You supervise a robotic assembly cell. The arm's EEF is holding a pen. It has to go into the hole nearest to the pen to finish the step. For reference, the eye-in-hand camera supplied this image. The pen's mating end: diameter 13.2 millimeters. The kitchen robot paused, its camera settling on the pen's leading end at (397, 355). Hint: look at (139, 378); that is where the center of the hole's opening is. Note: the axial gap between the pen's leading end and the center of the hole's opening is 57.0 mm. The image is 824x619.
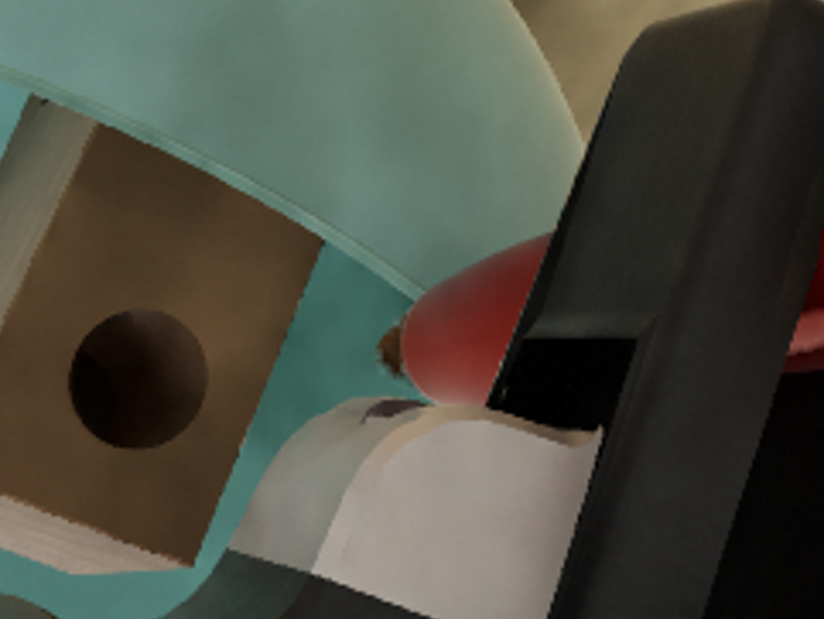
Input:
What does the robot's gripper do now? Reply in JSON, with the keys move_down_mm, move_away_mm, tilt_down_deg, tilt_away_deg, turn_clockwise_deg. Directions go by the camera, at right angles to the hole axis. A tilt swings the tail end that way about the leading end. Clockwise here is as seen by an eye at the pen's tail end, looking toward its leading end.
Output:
{"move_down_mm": -4.9, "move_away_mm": -6.2, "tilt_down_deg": -1, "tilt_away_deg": 2, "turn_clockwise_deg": 0}
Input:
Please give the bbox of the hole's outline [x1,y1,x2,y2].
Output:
[69, 309, 207, 449]
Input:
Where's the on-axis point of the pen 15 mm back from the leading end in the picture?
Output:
(461, 343)
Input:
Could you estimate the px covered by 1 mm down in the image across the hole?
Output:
9.5
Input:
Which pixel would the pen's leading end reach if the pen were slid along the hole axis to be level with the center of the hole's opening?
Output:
(206, 407)
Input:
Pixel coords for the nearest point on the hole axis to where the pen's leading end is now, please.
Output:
(315, 319)
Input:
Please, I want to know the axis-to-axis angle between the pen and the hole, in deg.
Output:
2
